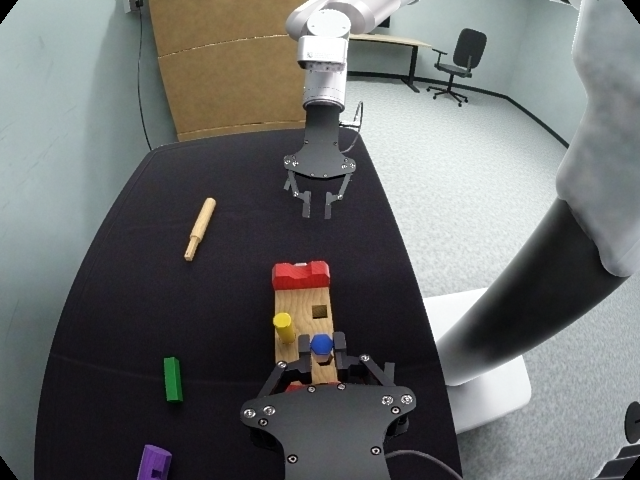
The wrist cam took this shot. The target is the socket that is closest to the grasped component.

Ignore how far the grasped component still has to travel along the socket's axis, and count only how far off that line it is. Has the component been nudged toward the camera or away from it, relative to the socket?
Toward it
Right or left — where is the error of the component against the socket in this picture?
Left
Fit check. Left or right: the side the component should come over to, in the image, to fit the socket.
Right
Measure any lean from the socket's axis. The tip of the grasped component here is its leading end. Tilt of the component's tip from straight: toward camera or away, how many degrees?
Away, 9°
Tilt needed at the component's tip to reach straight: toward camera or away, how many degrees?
Toward, 9°
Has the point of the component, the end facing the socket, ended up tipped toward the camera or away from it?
Away from it
